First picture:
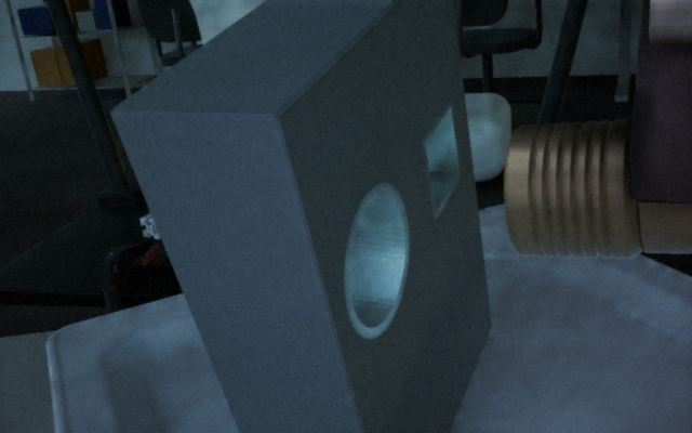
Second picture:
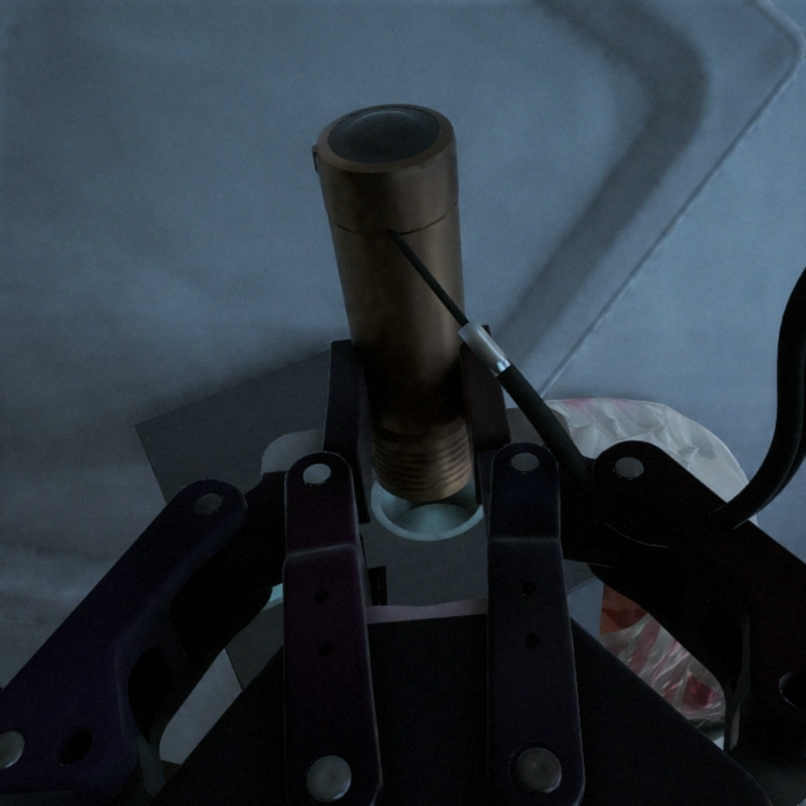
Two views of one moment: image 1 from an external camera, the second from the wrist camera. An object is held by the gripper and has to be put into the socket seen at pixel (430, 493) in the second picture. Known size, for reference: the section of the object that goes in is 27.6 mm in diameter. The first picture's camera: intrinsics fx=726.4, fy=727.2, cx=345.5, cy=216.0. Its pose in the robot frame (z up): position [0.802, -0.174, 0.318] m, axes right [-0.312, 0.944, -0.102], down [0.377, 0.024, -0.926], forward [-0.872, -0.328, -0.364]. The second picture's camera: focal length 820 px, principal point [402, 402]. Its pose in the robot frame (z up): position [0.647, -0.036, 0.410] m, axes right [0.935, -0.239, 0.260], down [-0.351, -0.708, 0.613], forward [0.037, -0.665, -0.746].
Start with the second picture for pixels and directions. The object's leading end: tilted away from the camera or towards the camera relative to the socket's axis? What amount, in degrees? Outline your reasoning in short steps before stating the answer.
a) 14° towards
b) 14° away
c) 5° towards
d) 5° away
If it were straight, the object would be seen about 45° from end-on
It's seen about 40° from end-on
Its rear end leans 45 - 40 = 5° towards the camera, so its leading end points away from the camera
Answer: d
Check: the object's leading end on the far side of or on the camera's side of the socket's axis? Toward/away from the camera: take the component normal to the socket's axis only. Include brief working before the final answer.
The second picture: leading end at [424, 460], socket at [430, 493]
The first picture: leading end at [520, 191], socket at [379, 260]
Let g be the gap along the axis, d the offset away from the second picture's camera, and s the offset to the right in the second picture
s ≈ -0.6 mm
In the second picture it looks 8.5 mm out along the axis: 0.68 g + 0.73 d = 8.5
In the first picture it looks -18.0 mm across the axis (down is positive): 0.96 d + 0.28 s = -18.0
Solving: g = 32.4 mm, d = -18.6 mm
Answer: Camera's side
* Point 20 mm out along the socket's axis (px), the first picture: [461, 270]
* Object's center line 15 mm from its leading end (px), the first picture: [594, 189]
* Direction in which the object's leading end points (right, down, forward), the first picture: [-0.89, 0.01, 0.46]
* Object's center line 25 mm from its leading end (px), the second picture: [416, 392]
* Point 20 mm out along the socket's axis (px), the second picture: [425, 445]
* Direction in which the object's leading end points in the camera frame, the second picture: [0.10, 0.69, 0.72]
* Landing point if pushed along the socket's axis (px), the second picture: [434, 541]
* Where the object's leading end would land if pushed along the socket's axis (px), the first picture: [380, 182]
